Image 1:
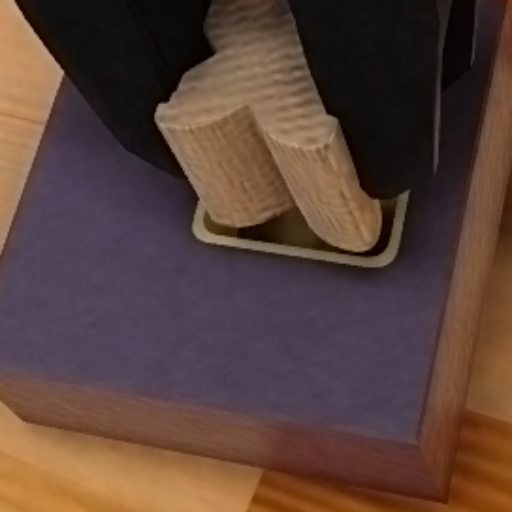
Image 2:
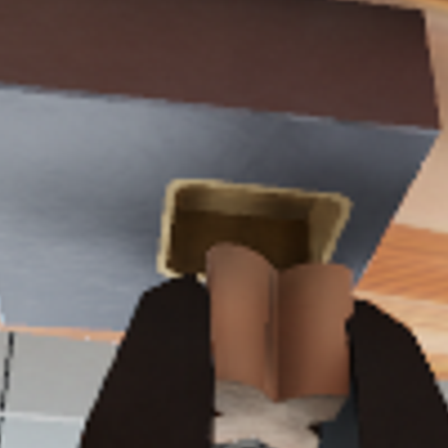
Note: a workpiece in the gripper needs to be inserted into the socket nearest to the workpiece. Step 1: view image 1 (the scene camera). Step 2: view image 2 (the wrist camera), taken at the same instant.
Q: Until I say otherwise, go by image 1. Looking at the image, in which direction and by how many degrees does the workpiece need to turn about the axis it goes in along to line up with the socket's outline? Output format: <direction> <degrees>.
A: counterclockwise 5
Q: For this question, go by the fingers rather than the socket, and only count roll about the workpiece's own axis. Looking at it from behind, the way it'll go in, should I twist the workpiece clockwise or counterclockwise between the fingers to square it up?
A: counterclockwise
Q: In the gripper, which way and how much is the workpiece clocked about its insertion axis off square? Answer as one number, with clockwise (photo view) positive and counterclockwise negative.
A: 3°
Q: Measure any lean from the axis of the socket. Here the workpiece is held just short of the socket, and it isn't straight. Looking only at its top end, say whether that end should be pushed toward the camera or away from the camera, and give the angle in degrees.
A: Toward the camera, 5°
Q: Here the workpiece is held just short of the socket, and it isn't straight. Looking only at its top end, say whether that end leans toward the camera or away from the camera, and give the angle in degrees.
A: Away from the camera, 5°
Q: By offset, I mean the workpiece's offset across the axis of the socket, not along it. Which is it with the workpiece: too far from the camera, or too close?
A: Too close to the camera, 6 mm.
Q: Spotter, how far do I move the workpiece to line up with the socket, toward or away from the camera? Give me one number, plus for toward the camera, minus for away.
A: -6 mm
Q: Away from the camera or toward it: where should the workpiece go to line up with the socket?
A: Away from it
